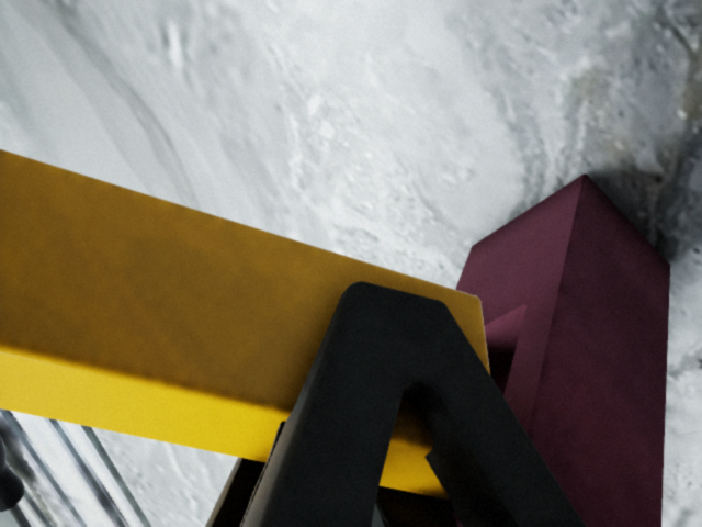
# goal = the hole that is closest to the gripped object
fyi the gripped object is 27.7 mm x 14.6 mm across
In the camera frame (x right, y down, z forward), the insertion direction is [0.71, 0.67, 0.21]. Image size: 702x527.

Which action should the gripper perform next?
Tilt the gripped object's tail end 25.1° toward the top of the picture and 7.8° further from the camera, pivoting on its leading end. Shift the gripped object 0.002 m toward the top of the picture and 0.020 m further from the camera. Then guide it straight in.
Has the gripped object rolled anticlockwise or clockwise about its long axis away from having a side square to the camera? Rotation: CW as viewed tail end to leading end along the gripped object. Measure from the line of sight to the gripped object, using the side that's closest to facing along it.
Anticlockwise
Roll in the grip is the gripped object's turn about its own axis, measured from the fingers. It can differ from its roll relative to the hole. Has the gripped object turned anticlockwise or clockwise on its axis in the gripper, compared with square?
Anticlockwise
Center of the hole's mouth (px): (471, 381)
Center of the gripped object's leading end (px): (466, 395)
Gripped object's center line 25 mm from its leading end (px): (311, 355)
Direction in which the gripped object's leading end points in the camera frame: [0.91, 0.28, 0.31]
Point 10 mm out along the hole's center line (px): (433, 345)
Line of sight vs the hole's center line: 65.0°
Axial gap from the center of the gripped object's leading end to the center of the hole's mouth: 0.009 m
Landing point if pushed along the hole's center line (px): (504, 430)
